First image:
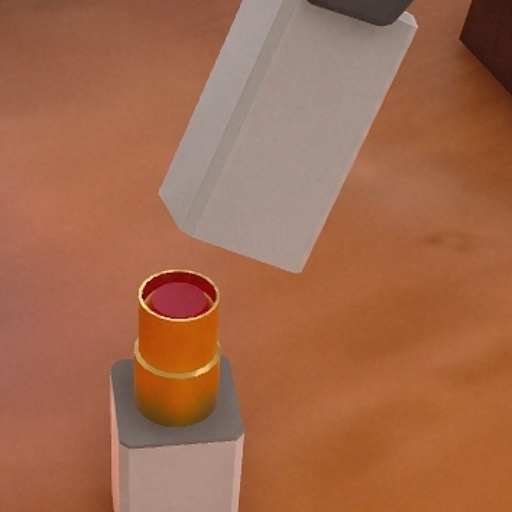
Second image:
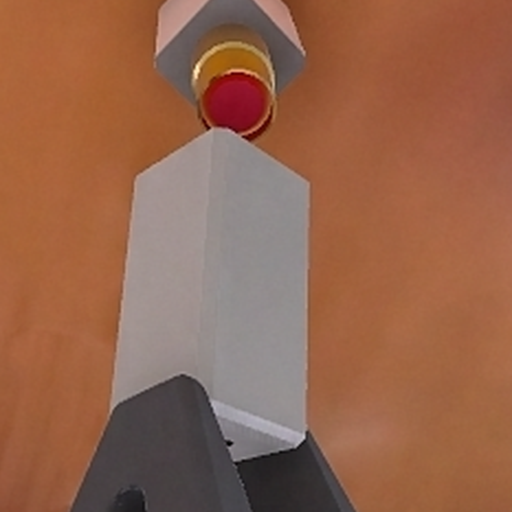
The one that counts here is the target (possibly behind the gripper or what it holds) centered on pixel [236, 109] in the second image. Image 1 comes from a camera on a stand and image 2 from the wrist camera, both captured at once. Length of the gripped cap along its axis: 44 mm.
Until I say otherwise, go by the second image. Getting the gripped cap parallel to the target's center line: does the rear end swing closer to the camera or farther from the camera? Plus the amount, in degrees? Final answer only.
30° closer
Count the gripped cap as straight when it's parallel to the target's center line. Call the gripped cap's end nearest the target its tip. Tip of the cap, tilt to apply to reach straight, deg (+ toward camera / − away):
-30°
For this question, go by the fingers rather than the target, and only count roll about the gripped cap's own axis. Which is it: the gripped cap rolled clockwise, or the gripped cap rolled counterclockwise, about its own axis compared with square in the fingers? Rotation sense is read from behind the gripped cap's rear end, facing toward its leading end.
Counterclockwise
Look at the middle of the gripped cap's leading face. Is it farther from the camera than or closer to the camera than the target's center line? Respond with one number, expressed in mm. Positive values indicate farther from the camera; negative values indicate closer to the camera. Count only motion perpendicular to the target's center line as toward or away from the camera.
8.7
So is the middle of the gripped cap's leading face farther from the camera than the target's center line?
Yes
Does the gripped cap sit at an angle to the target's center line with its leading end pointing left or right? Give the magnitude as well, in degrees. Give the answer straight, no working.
8° right
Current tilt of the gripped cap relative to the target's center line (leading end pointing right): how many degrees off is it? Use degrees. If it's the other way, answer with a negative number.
8
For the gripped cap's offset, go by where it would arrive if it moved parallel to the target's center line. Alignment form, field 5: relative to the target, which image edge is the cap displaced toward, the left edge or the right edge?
Left edge
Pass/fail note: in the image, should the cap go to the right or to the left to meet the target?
To the right
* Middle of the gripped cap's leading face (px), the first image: [228, 232]
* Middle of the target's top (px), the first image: [179, 294]
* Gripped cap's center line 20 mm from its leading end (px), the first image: [279, 120]
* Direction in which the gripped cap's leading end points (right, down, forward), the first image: [-0.43, 0.87, 0.24]
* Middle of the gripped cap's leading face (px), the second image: [222, 183]
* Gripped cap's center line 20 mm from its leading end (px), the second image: [215, 293]
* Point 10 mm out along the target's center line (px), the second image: [239, 132]
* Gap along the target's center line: 9.0 mm
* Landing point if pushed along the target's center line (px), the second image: [220, 160]
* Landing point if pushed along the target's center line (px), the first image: [225, 274]
